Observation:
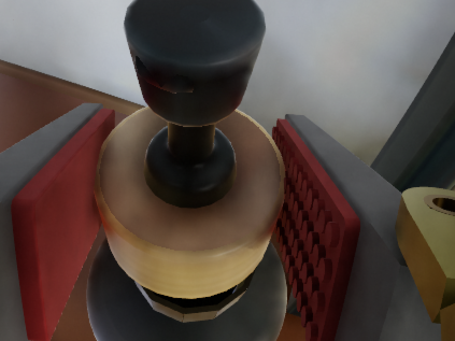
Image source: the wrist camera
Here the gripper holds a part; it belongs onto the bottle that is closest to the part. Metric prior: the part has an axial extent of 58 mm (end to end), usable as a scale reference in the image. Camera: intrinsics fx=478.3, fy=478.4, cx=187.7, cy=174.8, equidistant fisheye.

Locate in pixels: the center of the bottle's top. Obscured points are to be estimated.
(193, 248)

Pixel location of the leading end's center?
(188, 222)

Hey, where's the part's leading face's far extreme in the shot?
(197, 156)

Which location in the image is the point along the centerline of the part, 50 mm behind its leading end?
(193, 57)

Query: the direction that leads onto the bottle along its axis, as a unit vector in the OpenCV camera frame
[-0.03, 0.40, 0.92]

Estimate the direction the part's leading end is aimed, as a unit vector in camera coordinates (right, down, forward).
[-0.02, 0.55, 0.83]

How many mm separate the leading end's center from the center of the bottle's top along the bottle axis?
6 mm

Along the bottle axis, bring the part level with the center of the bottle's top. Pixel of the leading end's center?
(187, 231)

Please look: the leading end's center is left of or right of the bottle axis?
Left

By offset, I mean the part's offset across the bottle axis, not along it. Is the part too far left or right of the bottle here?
left

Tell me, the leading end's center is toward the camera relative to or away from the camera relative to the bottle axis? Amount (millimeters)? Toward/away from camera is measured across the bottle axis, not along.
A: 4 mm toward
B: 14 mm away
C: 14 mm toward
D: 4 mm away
D

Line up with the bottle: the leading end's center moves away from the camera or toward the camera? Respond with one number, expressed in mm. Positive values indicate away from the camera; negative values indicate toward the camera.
-4

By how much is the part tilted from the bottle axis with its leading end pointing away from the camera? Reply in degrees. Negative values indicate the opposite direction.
-10

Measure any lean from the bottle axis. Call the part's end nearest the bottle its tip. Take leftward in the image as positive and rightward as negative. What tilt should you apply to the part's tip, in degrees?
2°

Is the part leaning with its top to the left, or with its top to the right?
Top to the left
